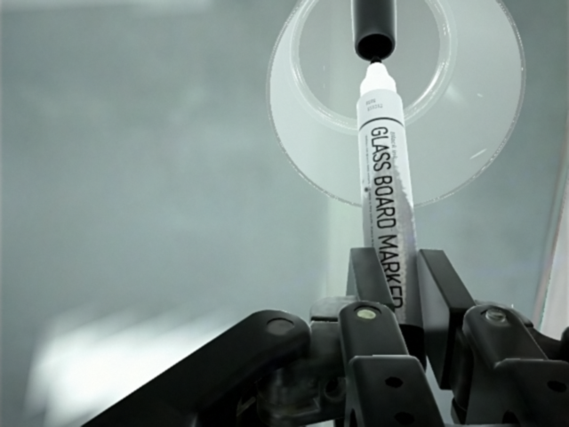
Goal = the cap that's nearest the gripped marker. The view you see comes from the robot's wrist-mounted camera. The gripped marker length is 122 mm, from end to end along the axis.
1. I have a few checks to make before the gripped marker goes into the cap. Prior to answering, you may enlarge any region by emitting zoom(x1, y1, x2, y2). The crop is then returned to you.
zoom(310, 0, 460, 150)
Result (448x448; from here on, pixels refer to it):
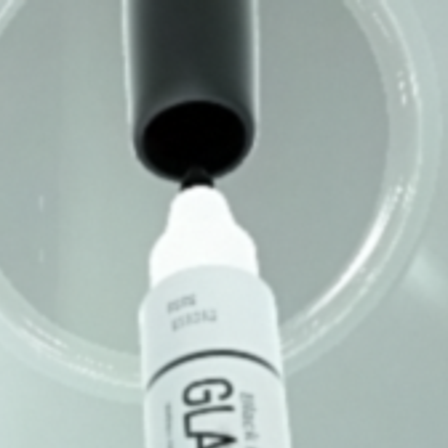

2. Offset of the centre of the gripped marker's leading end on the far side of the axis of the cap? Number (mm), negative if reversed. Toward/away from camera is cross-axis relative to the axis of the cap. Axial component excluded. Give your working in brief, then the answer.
Leading end at (195, 169), cap at (194, 140)
Gap along the axis ≈ 9.4 mm
Pushed straight in, it lands at (193, 116)
Its miss has a component of 24.3 px toward the camera
Scale that way ≈ 5.84 px/mm
Offset = 24.3 / 5.84 = 4.2 mm
Answer: -4.2

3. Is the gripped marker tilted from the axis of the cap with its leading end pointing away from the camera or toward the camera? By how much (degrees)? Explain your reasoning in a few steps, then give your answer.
Leading end at (195, 169)
30 mm back along its center line: (210, 349)
If it were straight, that would be at (202, 357)
The difference has a component of 7.1 px toward the camera
At about 5.54 px/mm, that's 7.1 / 5.54 = 1.3 mm
Its tail end leans asin(1.3 / 30) = 2° that way, so its leading end points away from the camera
Answer: away, 2°
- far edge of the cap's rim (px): (195, 178)
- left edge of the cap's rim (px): (141, 144)
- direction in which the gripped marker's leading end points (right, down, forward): [0.03, -0.84, 0.55]
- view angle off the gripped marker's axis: 43°
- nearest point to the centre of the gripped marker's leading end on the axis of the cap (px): (195, 193)
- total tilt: 3°
